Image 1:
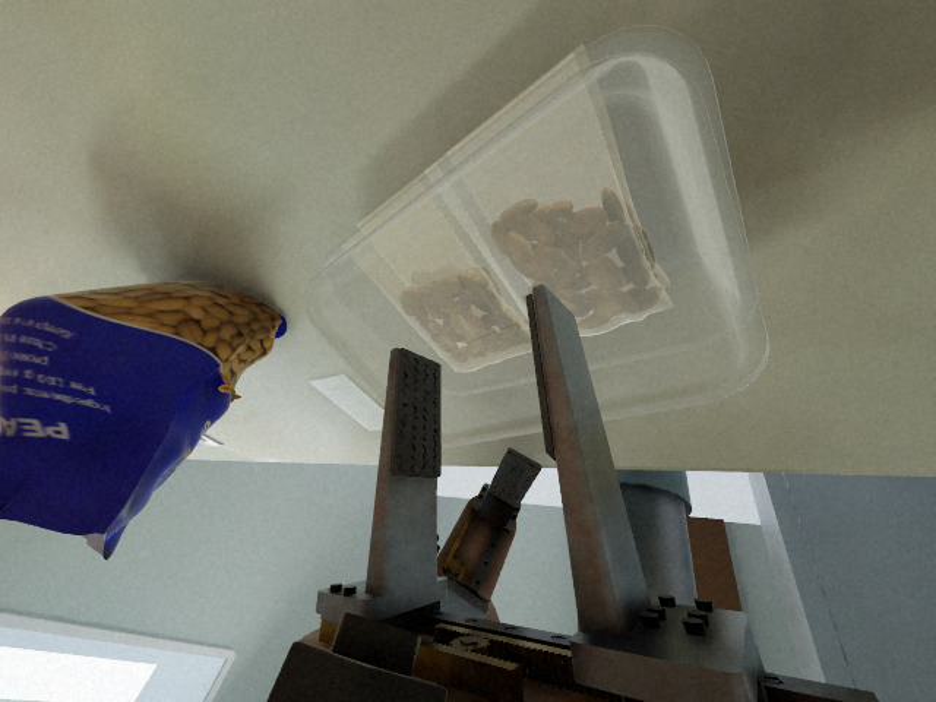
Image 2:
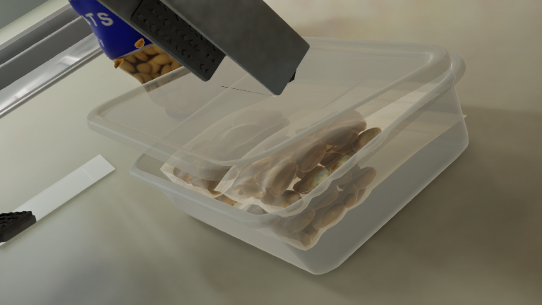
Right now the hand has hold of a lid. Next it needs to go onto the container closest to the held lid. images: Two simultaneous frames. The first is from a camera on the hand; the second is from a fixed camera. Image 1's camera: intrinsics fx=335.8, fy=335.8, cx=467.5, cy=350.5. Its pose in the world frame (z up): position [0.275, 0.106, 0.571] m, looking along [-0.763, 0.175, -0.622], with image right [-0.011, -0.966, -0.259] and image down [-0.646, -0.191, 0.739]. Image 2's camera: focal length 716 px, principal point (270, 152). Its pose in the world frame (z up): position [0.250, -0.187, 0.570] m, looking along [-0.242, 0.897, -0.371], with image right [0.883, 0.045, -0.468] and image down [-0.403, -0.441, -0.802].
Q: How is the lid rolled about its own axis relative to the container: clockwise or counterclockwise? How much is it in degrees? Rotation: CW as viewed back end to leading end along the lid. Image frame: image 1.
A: 0°

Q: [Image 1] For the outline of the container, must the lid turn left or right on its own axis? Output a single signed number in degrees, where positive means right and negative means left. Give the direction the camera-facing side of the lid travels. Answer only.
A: 0

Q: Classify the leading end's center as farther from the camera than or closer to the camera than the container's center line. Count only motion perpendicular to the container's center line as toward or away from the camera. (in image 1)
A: Farther

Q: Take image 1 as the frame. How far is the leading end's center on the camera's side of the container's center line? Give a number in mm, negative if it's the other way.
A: -4.8

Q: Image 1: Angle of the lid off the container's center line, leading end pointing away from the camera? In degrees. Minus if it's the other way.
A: 10

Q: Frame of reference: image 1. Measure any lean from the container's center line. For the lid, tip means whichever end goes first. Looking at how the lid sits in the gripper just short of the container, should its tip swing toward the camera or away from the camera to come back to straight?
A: Its tip should swing 10° toward the camera.
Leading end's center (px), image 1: (492, 331)
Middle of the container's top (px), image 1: (502, 299)
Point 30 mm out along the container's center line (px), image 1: (487, 349)
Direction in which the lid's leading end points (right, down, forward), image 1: [0.31, -0.60, 0.74]
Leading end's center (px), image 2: (248, 94)
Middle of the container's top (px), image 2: (272, 118)
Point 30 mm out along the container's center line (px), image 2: (241, 64)
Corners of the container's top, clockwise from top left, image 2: (116, 169), (274, 53), (487, 49), (270, 234)
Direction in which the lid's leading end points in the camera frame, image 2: [0.29, 0.88, 0.36]
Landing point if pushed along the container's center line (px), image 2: (264, 121)
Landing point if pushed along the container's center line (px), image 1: (499, 307)
